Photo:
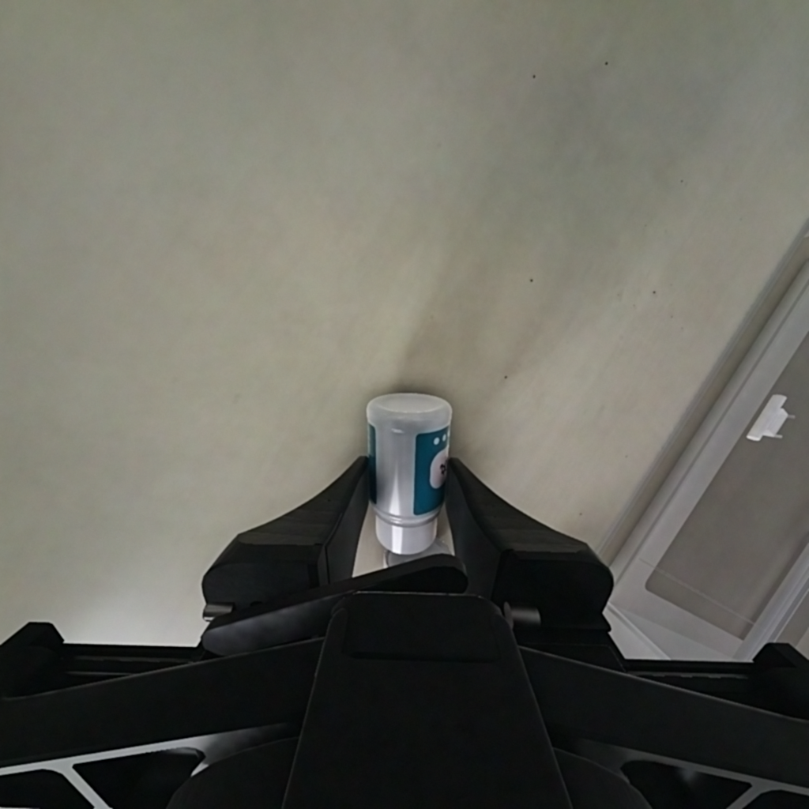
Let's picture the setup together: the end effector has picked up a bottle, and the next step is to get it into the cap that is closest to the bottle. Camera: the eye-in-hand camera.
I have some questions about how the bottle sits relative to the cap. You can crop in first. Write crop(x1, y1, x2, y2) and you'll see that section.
crop(270, 350, 590, 670)
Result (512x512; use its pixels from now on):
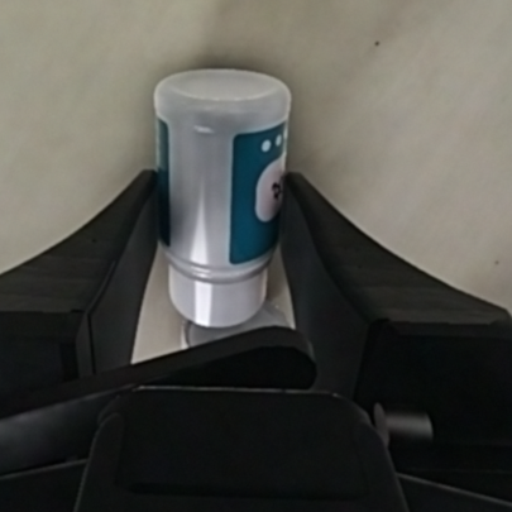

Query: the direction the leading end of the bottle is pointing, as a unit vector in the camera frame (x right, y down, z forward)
[-0.02, 0.96, 0.27]

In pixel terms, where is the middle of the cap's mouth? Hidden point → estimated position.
(237, 326)

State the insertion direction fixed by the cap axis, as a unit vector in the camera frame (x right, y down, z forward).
[-0.02, 0.99, 0.16]

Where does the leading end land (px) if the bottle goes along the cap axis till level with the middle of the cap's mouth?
(216, 322)

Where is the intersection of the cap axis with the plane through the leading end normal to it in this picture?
(238, 289)

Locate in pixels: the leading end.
(217, 285)

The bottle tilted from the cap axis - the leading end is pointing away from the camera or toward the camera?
Away

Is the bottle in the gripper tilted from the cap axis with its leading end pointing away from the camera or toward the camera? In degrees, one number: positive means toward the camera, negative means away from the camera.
-7

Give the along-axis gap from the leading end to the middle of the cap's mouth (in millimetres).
13.3 mm
